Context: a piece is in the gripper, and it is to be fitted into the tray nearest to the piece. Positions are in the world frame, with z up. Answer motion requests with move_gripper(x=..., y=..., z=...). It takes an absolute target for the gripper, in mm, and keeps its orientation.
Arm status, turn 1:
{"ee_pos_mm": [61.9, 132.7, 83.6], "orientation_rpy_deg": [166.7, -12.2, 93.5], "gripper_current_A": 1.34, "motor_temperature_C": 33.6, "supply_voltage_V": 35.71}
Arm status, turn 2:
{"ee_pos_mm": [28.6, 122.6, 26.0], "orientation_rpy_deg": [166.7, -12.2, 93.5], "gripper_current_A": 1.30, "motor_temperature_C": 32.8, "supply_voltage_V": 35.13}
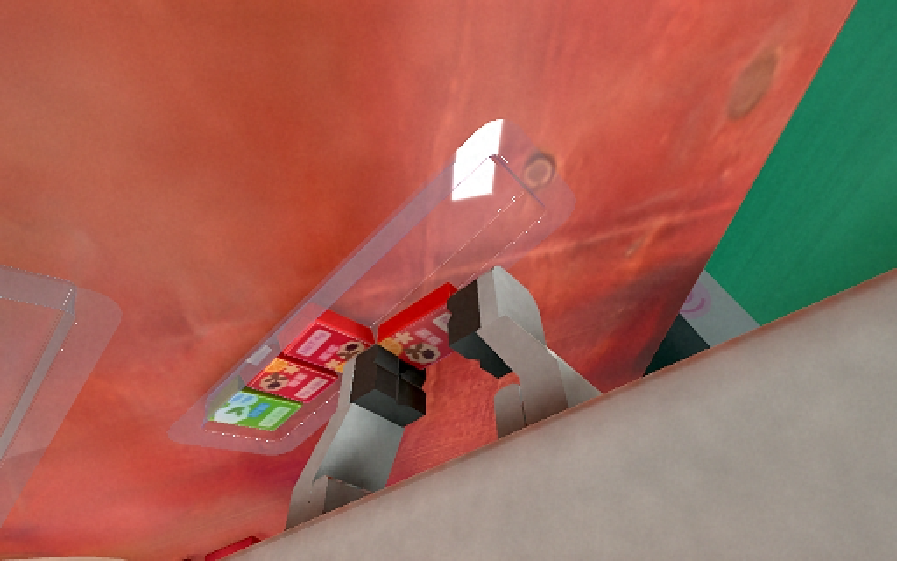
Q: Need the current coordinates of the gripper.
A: [28.6, 122.6, 26.0]
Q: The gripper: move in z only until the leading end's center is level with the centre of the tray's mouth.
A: move_gripper(x=28.6, y=122.6, z=13.2)
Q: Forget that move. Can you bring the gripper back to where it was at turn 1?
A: move_gripper(x=61.9, y=132.7, z=83.6)
